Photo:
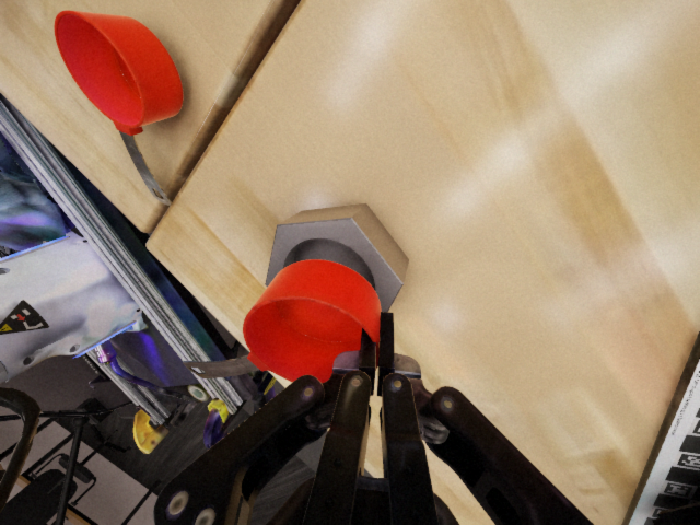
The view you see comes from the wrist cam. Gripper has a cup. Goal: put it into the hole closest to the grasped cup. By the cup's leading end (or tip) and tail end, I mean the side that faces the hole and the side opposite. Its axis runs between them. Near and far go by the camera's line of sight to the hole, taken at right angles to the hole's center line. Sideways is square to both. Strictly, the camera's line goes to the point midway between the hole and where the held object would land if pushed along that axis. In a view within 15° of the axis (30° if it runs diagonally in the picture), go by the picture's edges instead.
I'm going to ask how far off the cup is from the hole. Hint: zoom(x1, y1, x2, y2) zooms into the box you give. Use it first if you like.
zoom(220, 210, 420, 410)
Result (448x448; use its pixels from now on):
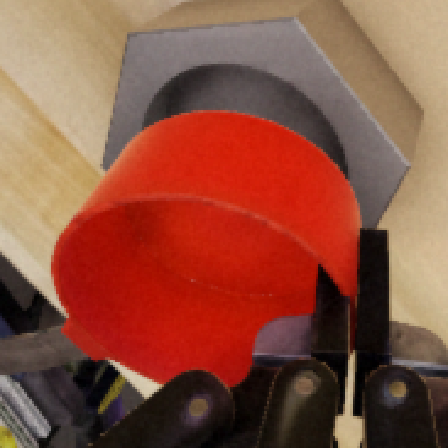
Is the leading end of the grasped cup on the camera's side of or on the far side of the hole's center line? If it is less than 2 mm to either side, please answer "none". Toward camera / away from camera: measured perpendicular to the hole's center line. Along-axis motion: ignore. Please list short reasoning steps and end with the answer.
Leading end at (236, 210), hole at (240, 167)
Gap along the axis ≈ 26.6 mm
Pushed straight in, it lands at (267, 163)
Its miss has a component of 18.6 px towards the camera
Scale that way ≈ 2.46 px/mm
Offset = 18.6 / 2.46 = 7.6 mm
Answer: camera's side
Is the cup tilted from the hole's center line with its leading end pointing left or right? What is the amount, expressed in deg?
11° left
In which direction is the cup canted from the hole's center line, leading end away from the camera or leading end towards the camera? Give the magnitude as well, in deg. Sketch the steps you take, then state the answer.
Leading end at (236, 210)
30 mm back along its center line: (206, 296)
If it were straight, that would be at (189, 281)
The difference has a component of 3.8 px away from the camera
At about 2.84 px/mm, that's 3.8 / 2.84 = 1.3 mm
Its tail end leans asin(1.3 / 30) = 2° that way, so its leading end points towards the camera
Answer: 2° towards
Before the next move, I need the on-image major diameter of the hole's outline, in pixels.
221
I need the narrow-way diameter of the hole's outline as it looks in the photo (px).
175
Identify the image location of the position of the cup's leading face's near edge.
(296, 129)
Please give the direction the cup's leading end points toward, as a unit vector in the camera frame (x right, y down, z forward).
[0.16, -0.56, 0.81]
